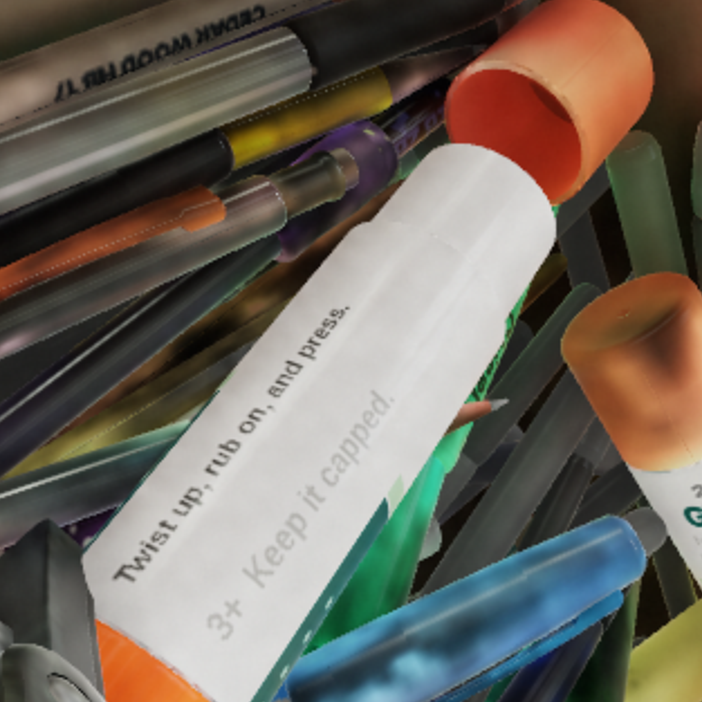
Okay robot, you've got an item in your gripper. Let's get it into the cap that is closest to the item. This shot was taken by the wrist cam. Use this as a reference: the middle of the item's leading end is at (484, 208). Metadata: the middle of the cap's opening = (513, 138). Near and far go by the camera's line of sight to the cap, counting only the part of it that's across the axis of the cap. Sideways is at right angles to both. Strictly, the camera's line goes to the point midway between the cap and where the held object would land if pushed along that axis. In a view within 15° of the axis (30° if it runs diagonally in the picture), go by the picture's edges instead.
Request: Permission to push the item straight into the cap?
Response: No. Tilt the item's back end 5 degrees left, pivoting on its leading end. Move the item 4.3 mm left. Then slide it straight in.
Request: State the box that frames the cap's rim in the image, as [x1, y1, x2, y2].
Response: [449, 68, 582, 202]
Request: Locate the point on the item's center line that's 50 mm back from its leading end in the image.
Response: (297, 461)
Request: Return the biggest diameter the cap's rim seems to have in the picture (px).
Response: 153 px
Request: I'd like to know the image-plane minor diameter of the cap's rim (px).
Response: 110 px
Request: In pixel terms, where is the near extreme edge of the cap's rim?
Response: (554, 94)
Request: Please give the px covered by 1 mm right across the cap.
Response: 6.3
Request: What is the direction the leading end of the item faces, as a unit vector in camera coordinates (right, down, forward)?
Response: [0.49, -0.68, 0.54]
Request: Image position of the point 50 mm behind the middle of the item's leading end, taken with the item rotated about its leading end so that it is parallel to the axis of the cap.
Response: (272, 433)
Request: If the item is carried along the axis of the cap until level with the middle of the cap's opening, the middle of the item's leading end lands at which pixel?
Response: (532, 156)
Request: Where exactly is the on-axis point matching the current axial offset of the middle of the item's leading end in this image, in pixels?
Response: (464, 188)
